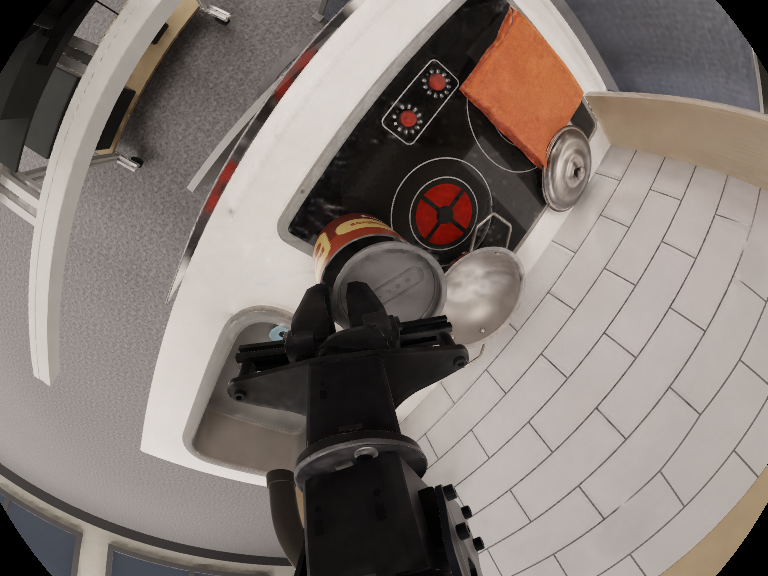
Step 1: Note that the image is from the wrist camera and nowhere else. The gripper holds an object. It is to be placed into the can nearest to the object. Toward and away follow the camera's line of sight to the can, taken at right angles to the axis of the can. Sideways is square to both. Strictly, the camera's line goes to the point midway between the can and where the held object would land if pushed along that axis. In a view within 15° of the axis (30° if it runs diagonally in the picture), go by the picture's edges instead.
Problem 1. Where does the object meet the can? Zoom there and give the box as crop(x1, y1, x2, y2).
crop(270, 190, 480, 400)
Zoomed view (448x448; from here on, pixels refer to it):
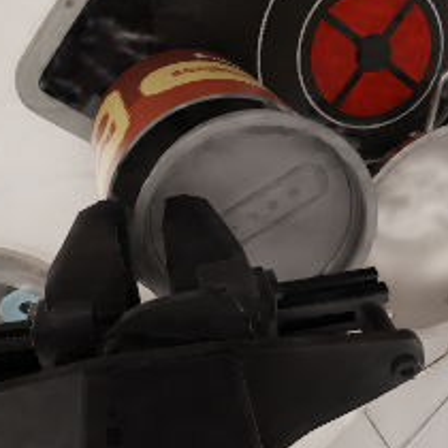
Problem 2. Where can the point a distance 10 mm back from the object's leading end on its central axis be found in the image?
[258, 233]
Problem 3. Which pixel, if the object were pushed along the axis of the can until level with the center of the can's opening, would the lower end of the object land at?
[246, 206]
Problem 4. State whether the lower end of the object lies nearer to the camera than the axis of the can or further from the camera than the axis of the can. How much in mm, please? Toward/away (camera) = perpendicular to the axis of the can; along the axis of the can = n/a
further, 4 mm
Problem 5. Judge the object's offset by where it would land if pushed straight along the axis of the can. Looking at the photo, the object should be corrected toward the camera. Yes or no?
Yes
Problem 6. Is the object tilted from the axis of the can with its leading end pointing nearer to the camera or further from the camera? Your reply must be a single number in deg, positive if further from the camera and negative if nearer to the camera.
4
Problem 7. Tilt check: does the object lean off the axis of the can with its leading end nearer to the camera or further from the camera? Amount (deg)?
further, 4°
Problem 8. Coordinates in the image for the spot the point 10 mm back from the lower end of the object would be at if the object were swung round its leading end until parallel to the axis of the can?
[263, 232]
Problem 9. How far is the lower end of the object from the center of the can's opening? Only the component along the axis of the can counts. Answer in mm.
5 mm
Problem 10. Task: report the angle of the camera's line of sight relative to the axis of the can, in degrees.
31°
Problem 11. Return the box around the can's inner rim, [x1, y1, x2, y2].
[109, 96, 326, 299]
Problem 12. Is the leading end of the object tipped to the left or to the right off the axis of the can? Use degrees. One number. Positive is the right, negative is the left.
6
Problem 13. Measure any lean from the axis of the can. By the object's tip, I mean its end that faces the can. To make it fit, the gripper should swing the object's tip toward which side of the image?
Left
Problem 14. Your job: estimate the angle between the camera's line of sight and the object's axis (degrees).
30°
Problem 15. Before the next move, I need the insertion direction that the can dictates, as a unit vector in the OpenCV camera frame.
[-0.29, -0.45, 0.84]
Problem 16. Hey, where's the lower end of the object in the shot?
[252, 215]
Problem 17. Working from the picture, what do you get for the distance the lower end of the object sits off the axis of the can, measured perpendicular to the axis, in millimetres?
7 mm
